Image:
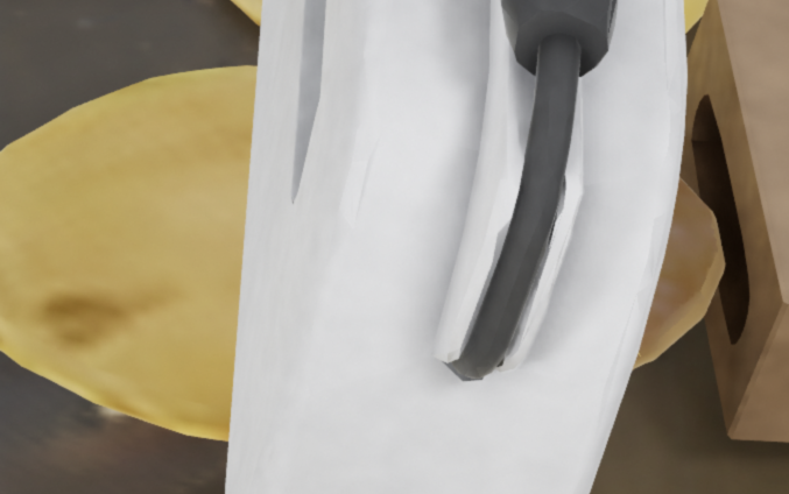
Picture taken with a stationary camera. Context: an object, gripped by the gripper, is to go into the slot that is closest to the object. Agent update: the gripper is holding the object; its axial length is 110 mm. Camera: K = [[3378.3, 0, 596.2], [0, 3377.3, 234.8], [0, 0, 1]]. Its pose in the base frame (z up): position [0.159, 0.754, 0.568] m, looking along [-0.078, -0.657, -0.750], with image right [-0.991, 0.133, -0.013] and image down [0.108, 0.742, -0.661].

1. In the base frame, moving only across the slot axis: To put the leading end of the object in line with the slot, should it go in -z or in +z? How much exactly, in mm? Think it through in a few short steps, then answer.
Move down in the image ≈ -4.7 mm, along [0.18, 0.73, -0.66]
Move away from the camera ≈ 5.4 mm, along [0.18, -0.68, -0.71]
z: -4.7 × -0.66 + 5.4 × -0.71 = -0.7 mm
Answer: 0.7 mm -z
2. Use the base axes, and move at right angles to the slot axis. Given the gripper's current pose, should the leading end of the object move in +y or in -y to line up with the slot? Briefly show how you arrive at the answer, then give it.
Move down in the image ≈ -4.7 mm, along [0.18, 0.73, -0.66]
Move away from the camera ≈ 5.4 mm, along [0.18, -0.68, -0.71]
y: -4.7 × 0.73 + 5.4 × -0.68 = -7.1 mm
Answer: -y
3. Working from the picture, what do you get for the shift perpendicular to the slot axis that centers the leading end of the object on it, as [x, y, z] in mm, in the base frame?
[0.1, -7.1, -0.7]
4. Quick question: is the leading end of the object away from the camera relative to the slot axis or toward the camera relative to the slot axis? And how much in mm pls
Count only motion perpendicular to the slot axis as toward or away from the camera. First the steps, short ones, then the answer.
Leading end at (720, 246), slot at (720, 214)
Gap along the axis ≈ 1.3 mm
Pushed straight in, it lands at (729, 247)
Its miss has a component of 11.1 px toward the camera
Scale that way ≈ 2.07 px/mm
Offset = 11.1 / 2.07 = 5.4 mm
Answer: 5.4 mm toward
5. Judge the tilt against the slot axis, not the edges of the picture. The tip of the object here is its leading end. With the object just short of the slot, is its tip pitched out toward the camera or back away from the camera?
Out toward the camera
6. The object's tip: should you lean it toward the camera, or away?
away
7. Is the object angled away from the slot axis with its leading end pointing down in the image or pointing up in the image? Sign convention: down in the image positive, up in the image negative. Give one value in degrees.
-3
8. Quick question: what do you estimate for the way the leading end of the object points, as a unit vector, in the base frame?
[-0.99, 0.01, -0.16]
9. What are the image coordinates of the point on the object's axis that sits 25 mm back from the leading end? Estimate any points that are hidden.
(548, 245)
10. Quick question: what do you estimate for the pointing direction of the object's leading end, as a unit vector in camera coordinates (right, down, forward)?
[0.98, 0.01, 0.19]
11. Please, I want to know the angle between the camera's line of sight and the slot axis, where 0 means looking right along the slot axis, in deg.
73
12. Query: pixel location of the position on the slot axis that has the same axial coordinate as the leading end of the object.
(711, 213)
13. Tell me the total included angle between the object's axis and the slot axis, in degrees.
5
